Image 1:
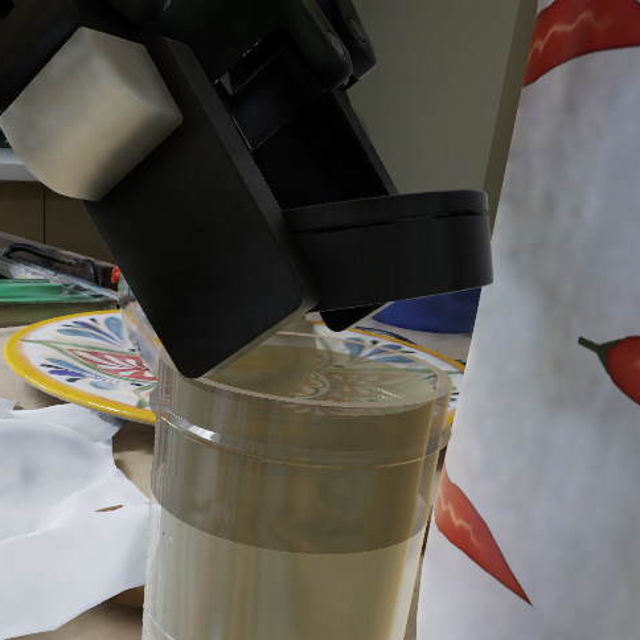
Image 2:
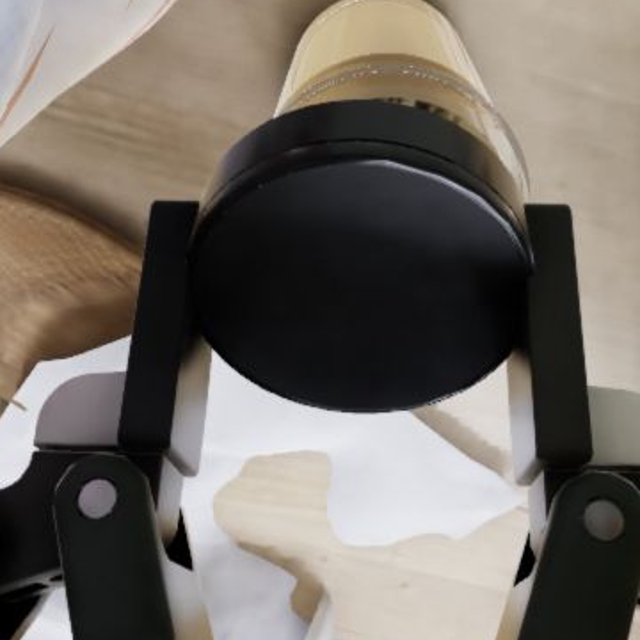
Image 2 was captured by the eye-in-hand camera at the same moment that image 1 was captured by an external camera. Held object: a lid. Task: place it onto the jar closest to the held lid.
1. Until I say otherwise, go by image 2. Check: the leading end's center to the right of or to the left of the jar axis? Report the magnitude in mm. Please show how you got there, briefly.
Leading end at [361, 243], jar at [388, 223]
Gap along the axis ≈ 8.6 mm
Pushed straight on, it lands at [361, 222]
Its miss has a component of 26.6 px to the left
Scale that way ≈ 6.17 px/mm
Offset = 26.6 / 6.17 = 4.3 mm
Answer: Left, 4.3 mm

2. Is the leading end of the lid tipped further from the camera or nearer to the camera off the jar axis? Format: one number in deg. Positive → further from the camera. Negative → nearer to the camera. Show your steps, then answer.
Leading end at [361, 243]
10 mm back along its center line: [358, 287]
If it were straight, that would be at [360, 272]
The difference has a component of 16.2 px further from the camera
At about 6.22 px/mm, that's 16.2 / 6.22 = 2.6 mm
Its tail end leans asin(2.6 / 10) = 15° that way, so its leading end points nearer to the camera
Answer: -15

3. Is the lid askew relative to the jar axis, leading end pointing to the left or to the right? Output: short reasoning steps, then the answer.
Leading end at [361, 243]
10 mm back along its center line: [358, 287]
If it were straight, that would be at [360, 272]
The difference has a component of 2.9 px to the left
At about 6.93 px/mm, that's 2.9 / 6.93 = 0.4 mm
Its tail end leans asin(0.4 / 10) = 2° that way, so its leading end points to the right
Answer: Right

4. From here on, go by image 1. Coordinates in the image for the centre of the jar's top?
[304, 363]

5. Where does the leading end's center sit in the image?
[324, 304]

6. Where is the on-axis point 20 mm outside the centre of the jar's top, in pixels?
[321, 229]

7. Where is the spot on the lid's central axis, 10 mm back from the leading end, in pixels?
[317, 238]

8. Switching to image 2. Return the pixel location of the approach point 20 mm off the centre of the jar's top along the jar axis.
[391, 277]

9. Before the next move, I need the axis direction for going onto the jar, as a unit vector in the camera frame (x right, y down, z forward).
[0.04, -0.42, 0.91]

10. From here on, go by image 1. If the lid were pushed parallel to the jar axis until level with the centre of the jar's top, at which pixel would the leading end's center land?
[316, 358]

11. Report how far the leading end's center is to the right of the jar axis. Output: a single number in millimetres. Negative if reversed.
+1.8

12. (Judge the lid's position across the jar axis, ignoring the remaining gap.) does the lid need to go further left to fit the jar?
yes
